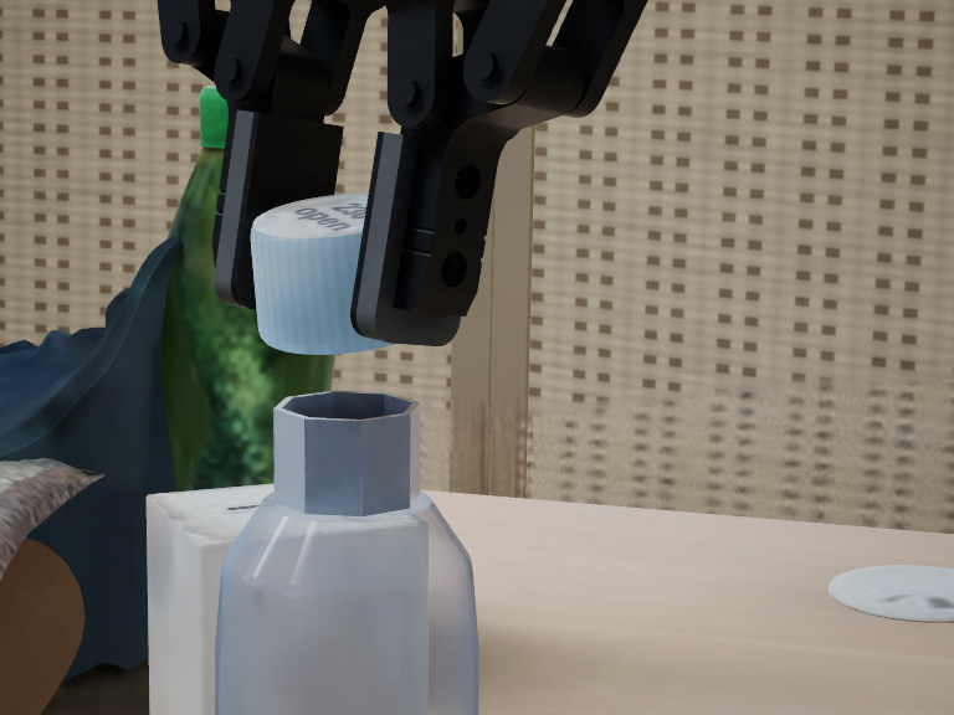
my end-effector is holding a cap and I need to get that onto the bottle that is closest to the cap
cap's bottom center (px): (348, 327)
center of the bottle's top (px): (347, 405)
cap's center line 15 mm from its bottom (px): (339, 251)
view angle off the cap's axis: 73 degrees
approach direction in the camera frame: [-0.01, 0.98, 0.19]
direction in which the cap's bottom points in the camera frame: [0.09, 0.95, 0.31]
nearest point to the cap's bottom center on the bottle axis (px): (347, 326)
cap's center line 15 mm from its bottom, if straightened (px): (348, 249)
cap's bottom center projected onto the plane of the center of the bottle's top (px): (348, 405)

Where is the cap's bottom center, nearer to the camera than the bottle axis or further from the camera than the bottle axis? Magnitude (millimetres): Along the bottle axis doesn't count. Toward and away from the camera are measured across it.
0 mm

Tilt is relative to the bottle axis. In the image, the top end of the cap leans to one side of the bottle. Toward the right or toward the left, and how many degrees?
Toward the left, 6°

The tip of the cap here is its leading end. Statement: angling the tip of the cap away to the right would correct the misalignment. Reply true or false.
false

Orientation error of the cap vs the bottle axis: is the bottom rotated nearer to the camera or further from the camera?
further
